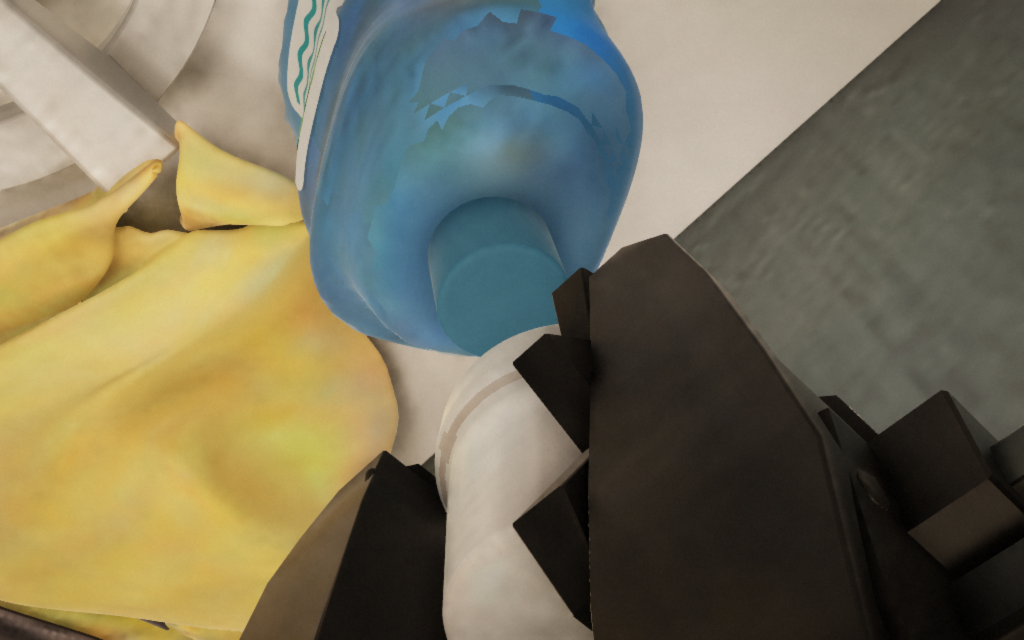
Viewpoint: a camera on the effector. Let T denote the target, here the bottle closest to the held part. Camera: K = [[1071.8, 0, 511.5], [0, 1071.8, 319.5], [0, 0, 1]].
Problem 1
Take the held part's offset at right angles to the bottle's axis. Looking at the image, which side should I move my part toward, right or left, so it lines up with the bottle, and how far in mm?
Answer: Left, 3 mm
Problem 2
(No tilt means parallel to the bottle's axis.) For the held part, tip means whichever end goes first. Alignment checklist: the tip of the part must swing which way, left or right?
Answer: left
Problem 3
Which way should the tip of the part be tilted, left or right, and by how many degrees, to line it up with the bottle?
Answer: Left, 10 degrees
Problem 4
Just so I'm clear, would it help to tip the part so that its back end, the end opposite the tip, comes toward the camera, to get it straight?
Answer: No
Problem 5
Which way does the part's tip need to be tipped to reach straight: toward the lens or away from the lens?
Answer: Toward the lens, by 9°.
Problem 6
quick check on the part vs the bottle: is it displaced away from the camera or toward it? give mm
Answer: toward the camera, 1 mm
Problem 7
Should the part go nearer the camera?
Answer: No
